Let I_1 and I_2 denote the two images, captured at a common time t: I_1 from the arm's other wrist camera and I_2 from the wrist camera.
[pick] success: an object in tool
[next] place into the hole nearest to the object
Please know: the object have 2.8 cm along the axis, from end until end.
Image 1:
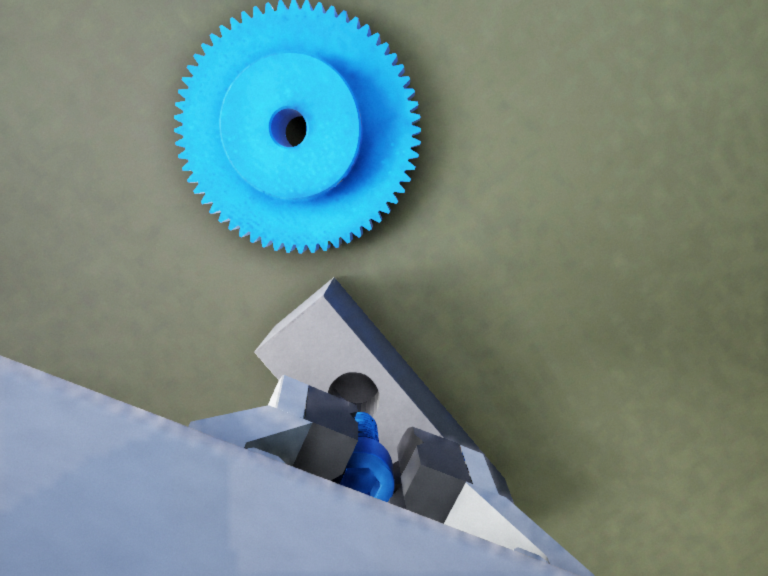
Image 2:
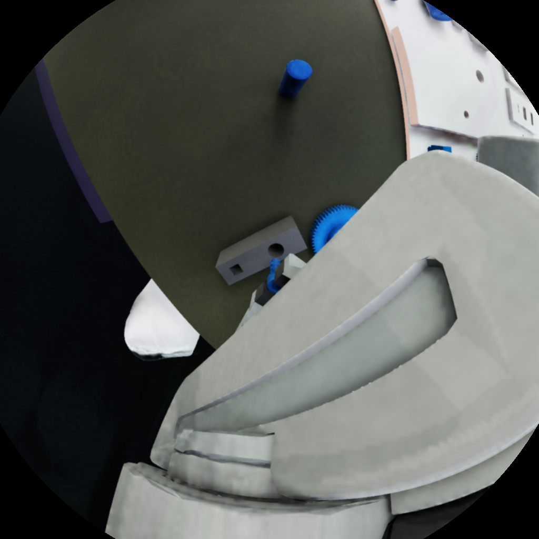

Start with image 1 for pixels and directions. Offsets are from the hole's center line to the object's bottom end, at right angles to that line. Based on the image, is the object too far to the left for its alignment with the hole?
No

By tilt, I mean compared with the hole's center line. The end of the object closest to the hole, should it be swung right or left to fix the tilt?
It should be swung right.

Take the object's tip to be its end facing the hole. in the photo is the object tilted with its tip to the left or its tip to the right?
left

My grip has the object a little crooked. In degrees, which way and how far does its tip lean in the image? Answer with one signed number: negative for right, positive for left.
3°

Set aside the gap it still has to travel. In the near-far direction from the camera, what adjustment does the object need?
Move it nearer the camera.

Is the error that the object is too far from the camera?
Yes
